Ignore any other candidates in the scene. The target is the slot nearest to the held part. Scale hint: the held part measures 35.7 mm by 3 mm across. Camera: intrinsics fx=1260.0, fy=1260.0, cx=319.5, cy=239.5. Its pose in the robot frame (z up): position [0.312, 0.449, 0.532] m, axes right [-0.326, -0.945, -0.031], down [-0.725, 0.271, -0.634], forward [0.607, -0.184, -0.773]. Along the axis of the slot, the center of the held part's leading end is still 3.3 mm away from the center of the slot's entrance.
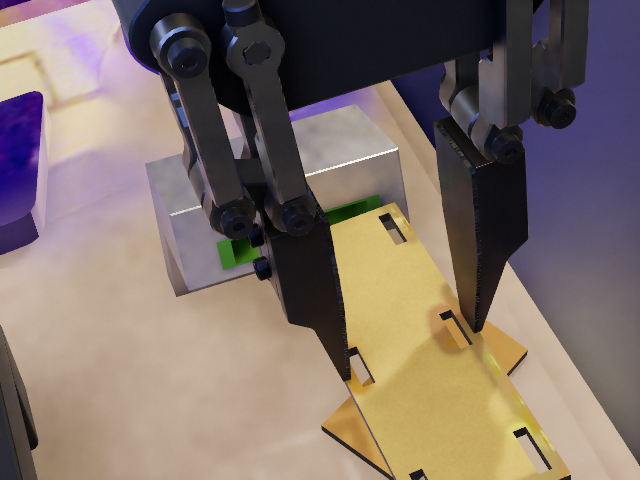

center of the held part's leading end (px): (336, 227)
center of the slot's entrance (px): (301, 231)
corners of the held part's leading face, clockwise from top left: (276, 245), (394, 202), (395, 209), (278, 253)
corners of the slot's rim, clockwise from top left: (230, 240), (366, 200), (370, 223), (236, 263)
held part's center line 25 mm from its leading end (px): (369, 284)
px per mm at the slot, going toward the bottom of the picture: 3.2
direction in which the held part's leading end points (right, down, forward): [-0.34, -0.61, 0.72]
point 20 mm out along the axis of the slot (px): (322, 262)
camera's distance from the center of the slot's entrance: 35.3 cm
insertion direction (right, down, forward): [-0.29, -0.41, 0.86]
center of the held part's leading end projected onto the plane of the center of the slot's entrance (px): (333, 222)
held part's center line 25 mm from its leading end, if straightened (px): (365, 266)
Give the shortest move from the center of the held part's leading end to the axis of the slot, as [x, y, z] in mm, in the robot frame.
[0.0, 9.4, 0.0]
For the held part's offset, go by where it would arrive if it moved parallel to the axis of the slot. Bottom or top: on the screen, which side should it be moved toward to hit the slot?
bottom
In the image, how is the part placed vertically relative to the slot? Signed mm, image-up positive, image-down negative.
+2 mm
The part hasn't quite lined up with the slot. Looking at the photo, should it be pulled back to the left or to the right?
It should be pulled back to the left.
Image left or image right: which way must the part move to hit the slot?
Image left
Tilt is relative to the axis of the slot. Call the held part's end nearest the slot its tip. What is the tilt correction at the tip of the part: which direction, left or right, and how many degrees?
Right, 4°
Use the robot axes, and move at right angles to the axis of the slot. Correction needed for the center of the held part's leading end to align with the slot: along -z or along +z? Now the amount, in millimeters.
0 mm
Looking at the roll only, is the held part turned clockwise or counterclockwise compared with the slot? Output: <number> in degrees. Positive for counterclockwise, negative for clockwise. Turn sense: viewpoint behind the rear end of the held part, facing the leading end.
4
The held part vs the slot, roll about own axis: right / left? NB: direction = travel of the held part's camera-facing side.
left
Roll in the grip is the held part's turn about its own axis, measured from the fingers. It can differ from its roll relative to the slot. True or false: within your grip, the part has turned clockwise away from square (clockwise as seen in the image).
False
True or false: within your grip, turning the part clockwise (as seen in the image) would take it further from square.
False
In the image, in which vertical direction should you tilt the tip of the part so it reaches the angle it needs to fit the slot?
Down
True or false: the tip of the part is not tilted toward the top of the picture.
False
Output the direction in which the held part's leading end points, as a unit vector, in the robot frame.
[0.99, 0.02, -0.16]
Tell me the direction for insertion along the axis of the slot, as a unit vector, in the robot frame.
[0.92, 0.00, -0.40]
